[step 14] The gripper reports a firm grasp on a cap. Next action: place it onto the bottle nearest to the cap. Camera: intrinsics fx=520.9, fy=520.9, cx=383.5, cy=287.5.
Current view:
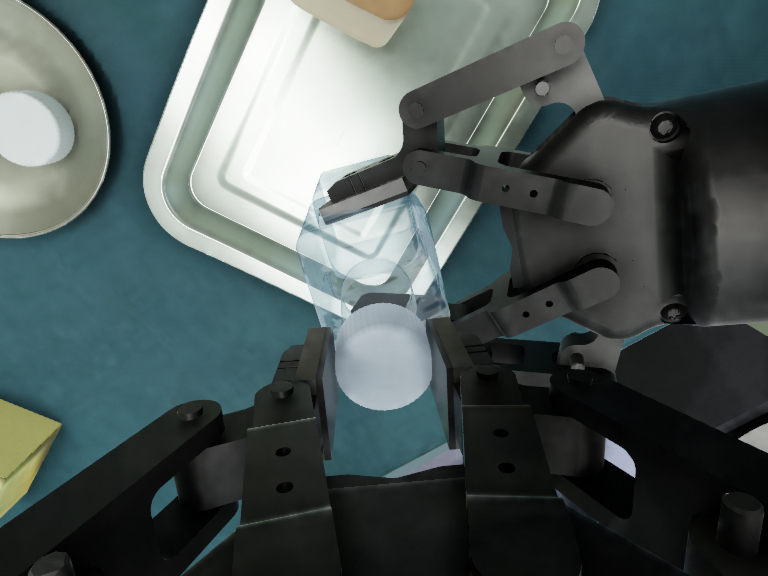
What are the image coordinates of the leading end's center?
[382, 344]
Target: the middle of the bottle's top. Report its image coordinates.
[376, 289]
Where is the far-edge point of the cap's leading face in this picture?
[387, 384]
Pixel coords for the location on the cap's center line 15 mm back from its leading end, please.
[384, 369]
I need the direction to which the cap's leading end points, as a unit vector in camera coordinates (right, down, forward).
[-0.05, -0.37, 0.93]
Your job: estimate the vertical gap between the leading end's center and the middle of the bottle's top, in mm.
20.2 mm
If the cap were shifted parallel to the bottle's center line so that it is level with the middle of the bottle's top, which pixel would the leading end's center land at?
[379, 318]
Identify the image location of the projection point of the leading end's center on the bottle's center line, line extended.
[379, 312]
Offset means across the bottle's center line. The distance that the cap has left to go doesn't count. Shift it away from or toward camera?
Toward
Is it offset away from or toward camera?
Away
